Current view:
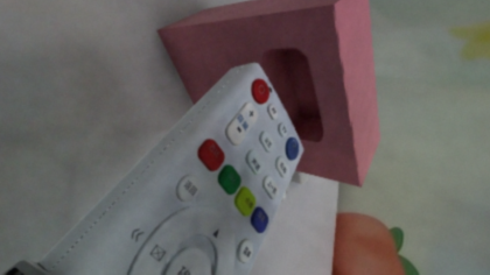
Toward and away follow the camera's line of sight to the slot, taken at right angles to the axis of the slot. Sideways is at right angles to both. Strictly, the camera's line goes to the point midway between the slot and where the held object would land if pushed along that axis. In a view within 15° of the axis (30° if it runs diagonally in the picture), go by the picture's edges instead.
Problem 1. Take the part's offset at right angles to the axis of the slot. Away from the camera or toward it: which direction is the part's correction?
Away from the camera.

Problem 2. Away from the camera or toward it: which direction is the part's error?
Toward the camera.

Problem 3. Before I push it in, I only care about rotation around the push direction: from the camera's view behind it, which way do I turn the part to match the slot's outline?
Clockwise

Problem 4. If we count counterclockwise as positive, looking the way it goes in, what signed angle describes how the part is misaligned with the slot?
8°

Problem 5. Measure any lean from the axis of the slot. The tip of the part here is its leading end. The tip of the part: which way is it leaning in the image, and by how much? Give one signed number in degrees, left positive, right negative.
7°

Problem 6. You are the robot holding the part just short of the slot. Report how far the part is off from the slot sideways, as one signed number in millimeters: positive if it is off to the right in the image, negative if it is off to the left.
-4.9 mm
